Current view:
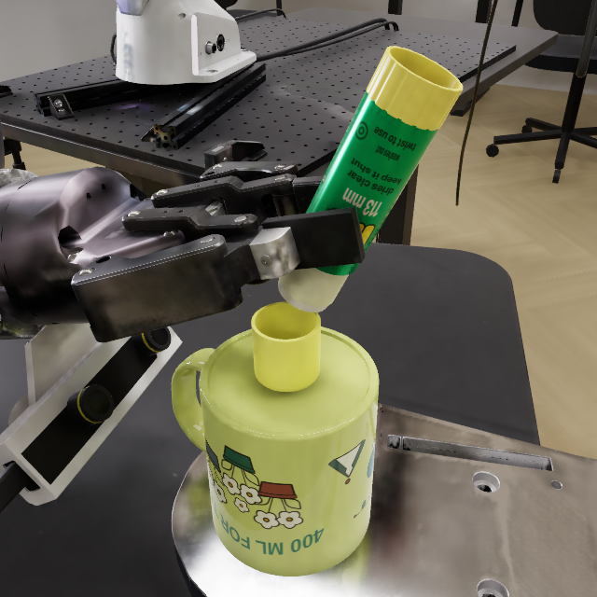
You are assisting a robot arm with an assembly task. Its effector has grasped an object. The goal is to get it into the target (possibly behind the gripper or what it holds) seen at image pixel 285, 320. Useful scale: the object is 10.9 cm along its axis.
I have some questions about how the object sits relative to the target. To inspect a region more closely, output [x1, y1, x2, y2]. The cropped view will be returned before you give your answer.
[150, 70, 480, 400]
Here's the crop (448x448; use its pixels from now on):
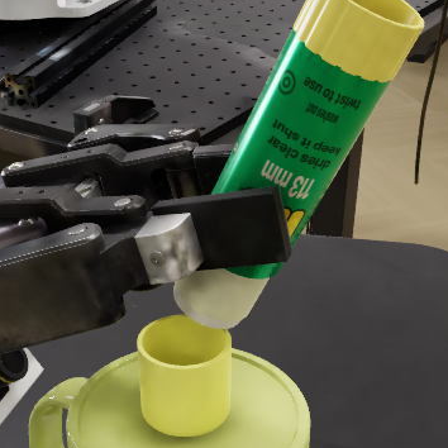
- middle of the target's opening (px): (184, 340)
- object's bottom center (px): (207, 303)
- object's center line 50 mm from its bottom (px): (272, 182)
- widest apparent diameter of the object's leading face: 75 px
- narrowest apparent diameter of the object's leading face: 43 px
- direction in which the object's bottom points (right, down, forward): [-0.38, 0.71, 0.59]
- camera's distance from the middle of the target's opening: 27.8 cm
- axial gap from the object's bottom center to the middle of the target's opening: 8 mm
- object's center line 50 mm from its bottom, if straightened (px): (206, 162)
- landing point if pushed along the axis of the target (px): (207, 323)
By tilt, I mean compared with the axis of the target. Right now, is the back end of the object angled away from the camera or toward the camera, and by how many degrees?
Toward the camera, 7 degrees
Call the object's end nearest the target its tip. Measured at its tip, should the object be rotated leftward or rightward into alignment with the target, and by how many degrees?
Rightward, 23°
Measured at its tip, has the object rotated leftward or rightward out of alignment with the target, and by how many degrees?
Leftward, 23°
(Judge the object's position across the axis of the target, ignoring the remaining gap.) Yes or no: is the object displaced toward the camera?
No
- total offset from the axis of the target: 12 mm
